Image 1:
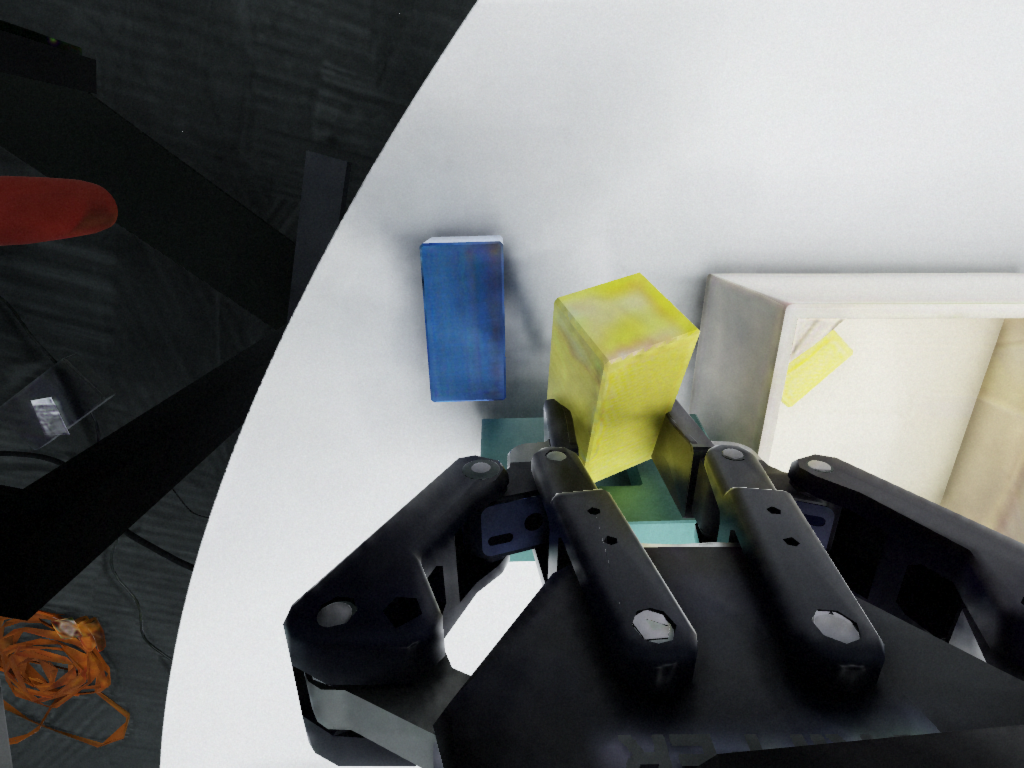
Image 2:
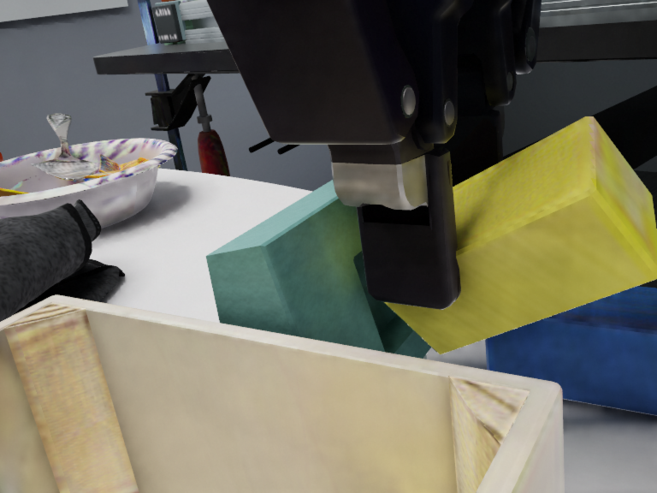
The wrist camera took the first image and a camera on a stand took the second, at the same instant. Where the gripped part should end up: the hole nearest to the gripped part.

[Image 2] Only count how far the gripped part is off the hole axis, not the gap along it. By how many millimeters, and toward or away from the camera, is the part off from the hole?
2 mm toward the camera.

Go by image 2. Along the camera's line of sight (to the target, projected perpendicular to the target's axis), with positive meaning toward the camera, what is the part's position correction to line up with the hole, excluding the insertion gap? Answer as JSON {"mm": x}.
{"mm": -2}

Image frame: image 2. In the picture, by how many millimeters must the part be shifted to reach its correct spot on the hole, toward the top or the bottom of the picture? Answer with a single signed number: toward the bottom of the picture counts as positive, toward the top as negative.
-1 mm

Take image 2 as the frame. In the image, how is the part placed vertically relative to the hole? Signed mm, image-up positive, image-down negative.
-1 mm

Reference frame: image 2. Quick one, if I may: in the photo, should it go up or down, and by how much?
Up, 1 mm

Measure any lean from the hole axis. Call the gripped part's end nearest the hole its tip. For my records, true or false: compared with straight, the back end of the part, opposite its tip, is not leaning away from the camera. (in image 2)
True

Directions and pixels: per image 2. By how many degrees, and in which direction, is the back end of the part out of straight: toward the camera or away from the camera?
5.2°, toward the camera

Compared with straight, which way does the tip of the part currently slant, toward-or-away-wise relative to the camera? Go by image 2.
Away from the camera

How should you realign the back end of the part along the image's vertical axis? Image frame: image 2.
Tilt it down

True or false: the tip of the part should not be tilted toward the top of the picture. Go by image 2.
False

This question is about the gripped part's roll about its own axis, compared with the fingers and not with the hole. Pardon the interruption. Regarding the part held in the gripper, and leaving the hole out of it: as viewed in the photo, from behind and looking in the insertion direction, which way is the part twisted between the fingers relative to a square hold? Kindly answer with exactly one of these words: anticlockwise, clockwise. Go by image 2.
anticlockwise

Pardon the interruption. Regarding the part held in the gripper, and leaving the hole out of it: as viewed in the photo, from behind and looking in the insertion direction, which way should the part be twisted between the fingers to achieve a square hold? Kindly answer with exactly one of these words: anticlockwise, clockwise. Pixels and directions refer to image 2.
clockwise

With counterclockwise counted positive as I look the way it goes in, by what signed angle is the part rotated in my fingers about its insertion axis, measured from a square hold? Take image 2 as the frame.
24.3°

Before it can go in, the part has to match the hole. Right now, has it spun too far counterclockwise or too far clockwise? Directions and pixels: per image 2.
counterclockwise
